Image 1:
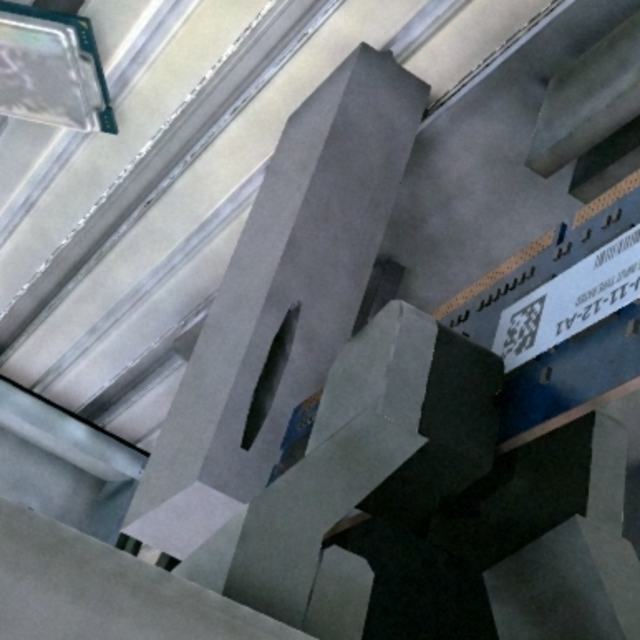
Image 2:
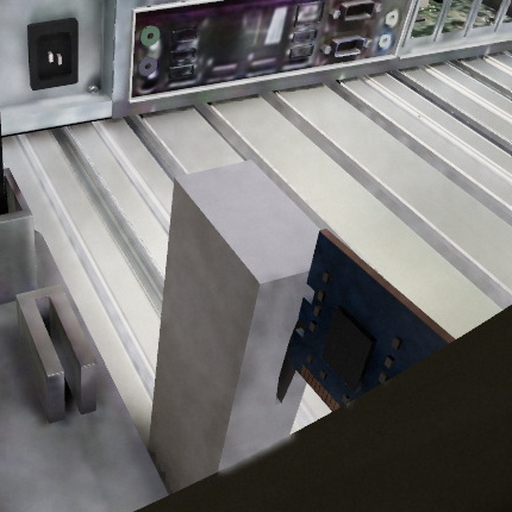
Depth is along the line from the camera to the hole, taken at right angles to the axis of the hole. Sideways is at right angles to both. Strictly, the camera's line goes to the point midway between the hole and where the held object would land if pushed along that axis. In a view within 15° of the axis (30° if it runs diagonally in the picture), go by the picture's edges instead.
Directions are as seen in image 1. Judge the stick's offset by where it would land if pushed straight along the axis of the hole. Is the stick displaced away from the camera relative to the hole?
No
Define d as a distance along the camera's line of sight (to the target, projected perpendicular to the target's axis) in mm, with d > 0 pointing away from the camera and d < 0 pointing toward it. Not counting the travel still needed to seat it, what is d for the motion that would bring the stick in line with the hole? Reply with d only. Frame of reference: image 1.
15.3
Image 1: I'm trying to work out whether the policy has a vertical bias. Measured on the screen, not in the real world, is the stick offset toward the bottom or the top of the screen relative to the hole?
Bottom
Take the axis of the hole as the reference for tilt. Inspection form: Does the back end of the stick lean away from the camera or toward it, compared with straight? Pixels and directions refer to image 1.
The back end leans 3° toward the camera.
